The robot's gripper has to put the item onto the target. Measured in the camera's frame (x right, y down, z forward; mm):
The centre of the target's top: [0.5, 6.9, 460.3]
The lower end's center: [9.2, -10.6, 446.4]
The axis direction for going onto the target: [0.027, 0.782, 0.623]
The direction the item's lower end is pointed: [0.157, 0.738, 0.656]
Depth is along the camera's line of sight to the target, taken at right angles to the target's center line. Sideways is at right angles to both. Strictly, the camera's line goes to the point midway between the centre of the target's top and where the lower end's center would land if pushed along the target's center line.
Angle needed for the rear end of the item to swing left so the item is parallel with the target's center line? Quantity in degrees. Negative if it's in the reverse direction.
-8

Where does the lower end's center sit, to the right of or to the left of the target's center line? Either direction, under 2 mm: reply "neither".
Right

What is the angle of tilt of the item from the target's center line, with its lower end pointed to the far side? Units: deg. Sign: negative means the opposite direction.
3
